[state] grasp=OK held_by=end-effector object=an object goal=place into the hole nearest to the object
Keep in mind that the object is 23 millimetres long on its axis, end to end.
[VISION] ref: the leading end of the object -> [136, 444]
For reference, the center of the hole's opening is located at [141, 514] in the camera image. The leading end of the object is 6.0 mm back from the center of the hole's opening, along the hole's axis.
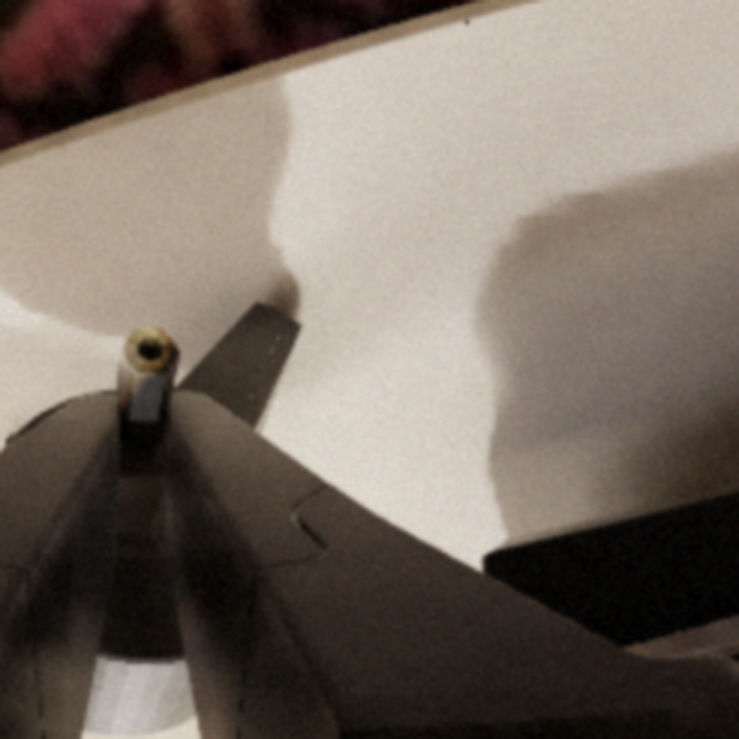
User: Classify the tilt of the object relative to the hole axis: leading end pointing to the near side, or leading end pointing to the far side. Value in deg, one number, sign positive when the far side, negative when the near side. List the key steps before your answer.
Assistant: If it were straight, the object would be seen about 35° from end-on
It's seen about 26° from end-on
Its tail end leans 35 - 26 = 9° to the near side, so its leading end points to the far side
Final answer: 9
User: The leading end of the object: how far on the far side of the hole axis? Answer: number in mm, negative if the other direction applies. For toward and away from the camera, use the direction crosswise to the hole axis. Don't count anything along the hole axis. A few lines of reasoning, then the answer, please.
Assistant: Leading end at [136, 444], hole at [141, 514]
Gap along the axis ≈ 6.0 mm
Pushed straight in, it lands at [130, 471]
Its miss has a component of 39.1 px to the far side
Scale that way ≈ 6.69 px/mm
Offset = 39.1 / 6.69 = 5.8 mm
Final answer: 5.8
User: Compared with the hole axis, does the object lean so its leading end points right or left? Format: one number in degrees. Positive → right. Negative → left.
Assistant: 2
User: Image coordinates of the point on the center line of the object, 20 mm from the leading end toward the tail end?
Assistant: [148, 364]
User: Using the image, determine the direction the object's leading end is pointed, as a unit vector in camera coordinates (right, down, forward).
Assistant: [-0.08, 0.49, 0.87]
